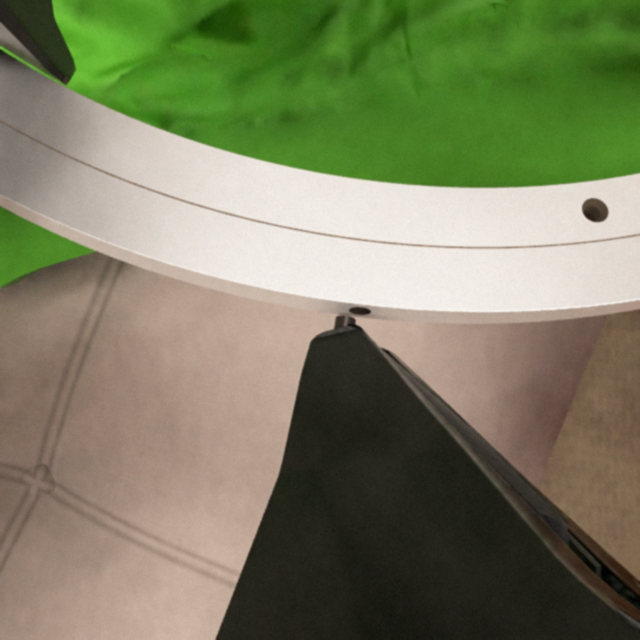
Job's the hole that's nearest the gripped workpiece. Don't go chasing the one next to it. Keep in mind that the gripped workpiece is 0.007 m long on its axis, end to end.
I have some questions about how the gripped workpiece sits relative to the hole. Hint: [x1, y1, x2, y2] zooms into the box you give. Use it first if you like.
[290, 270, 390, 370]
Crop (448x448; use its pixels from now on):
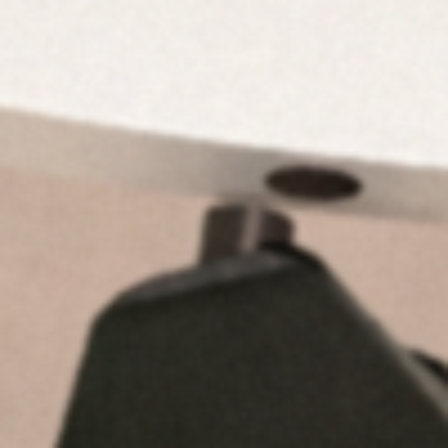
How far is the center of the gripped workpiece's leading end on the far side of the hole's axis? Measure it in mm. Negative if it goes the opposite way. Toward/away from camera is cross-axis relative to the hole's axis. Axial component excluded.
2.1
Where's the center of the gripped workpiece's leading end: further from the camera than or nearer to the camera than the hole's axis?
further
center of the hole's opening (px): (313, 183)
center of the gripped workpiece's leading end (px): (249, 219)
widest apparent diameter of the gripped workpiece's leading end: 92 px
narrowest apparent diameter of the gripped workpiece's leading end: 30 px
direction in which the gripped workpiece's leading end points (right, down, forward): [0.13, -0.94, 0.32]
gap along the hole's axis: 1.2 mm
